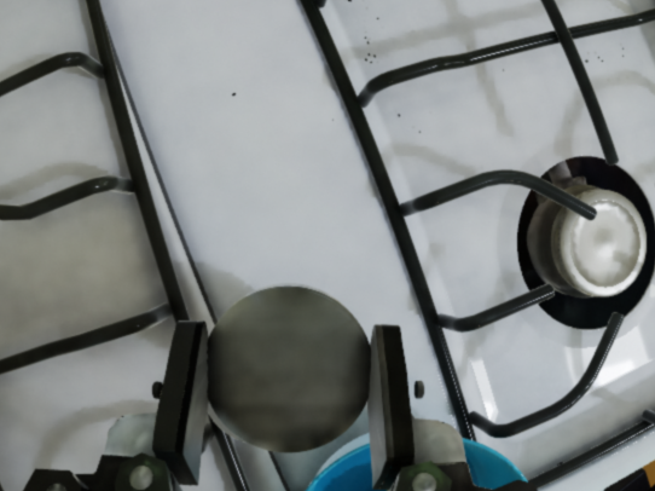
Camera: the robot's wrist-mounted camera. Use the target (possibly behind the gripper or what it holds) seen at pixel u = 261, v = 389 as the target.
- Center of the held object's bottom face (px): x=288, y=362
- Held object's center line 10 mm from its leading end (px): x=287, y=370
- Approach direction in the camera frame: [-0.01, -0.10, 0.99]
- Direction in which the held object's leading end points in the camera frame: [-0.01, -0.09, 1.00]
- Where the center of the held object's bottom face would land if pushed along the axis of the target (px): x=288, y=351
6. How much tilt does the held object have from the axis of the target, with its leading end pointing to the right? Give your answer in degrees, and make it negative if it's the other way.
+0.1
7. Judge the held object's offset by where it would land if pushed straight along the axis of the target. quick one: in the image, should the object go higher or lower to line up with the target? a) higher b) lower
b
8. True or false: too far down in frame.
False
